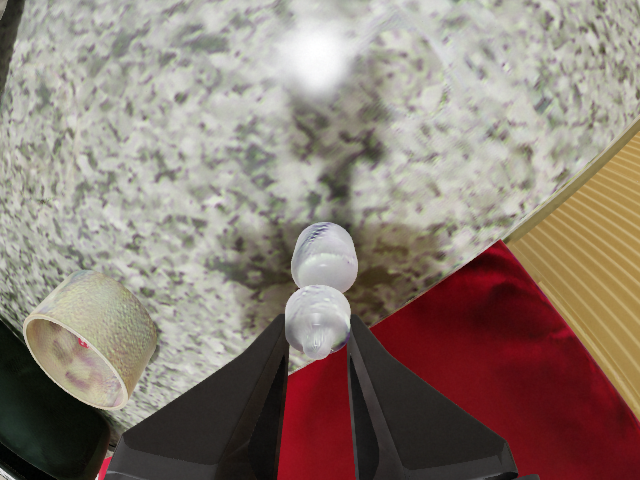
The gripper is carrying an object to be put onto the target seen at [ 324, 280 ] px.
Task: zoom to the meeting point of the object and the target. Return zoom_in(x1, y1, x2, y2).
zoom_in(230, 210, 400, 380)
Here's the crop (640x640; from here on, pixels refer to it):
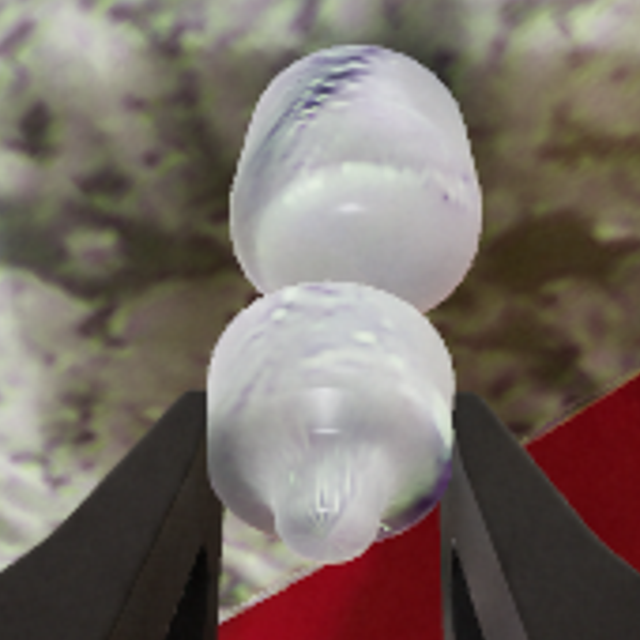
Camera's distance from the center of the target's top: 13.7 cm
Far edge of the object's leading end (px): [329, 459]
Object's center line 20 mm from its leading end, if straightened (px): [324, 523]
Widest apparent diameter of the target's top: 153 px
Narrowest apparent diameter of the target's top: 127 px
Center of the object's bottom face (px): [331, 373]
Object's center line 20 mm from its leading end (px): [326, 529]
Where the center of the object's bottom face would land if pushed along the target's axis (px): [337, 248]
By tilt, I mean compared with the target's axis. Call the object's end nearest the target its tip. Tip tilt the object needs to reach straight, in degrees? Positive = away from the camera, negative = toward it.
+2°
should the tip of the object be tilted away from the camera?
yes
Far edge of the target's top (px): [352, 326]
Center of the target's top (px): [354, 264]
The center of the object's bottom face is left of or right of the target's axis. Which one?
Left
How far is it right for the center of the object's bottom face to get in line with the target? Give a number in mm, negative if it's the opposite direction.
2.0
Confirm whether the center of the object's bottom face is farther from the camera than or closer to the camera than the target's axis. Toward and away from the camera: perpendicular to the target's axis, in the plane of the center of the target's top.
Closer
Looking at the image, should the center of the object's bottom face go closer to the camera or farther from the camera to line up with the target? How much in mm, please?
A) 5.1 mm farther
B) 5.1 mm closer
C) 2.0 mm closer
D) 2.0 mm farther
D
